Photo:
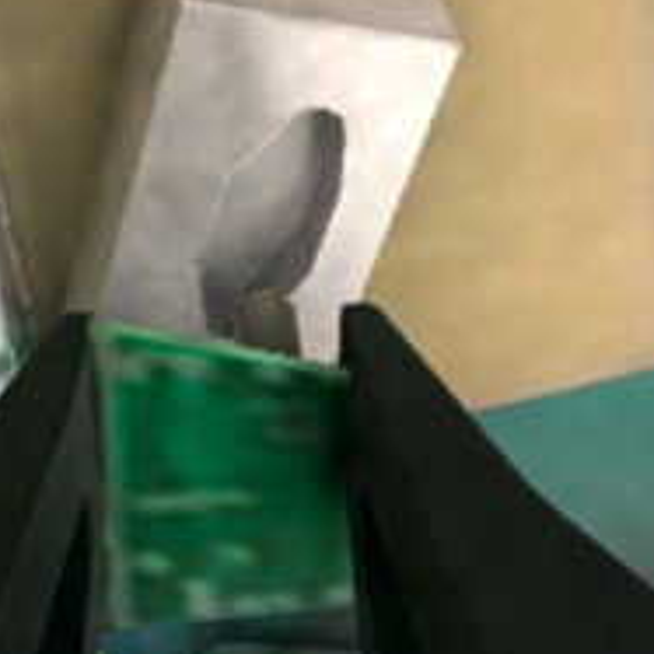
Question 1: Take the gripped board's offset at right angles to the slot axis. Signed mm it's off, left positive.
7 mm

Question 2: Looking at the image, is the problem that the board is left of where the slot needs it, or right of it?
It's left of it.

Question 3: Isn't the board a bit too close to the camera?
No
